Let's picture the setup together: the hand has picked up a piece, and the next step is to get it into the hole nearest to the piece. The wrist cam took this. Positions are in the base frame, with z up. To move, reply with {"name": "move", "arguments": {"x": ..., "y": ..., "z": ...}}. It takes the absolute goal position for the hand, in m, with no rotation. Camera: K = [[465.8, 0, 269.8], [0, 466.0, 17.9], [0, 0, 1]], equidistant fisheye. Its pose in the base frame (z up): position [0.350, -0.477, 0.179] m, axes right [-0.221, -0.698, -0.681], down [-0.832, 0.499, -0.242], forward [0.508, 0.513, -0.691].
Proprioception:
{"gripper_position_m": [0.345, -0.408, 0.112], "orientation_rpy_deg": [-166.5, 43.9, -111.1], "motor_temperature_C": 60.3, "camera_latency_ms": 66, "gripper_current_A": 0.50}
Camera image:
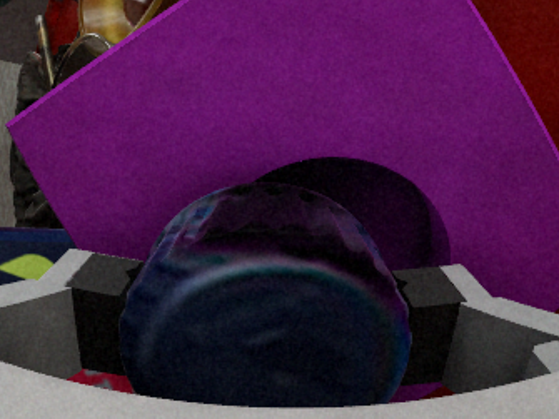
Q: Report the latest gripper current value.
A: 0.50 A
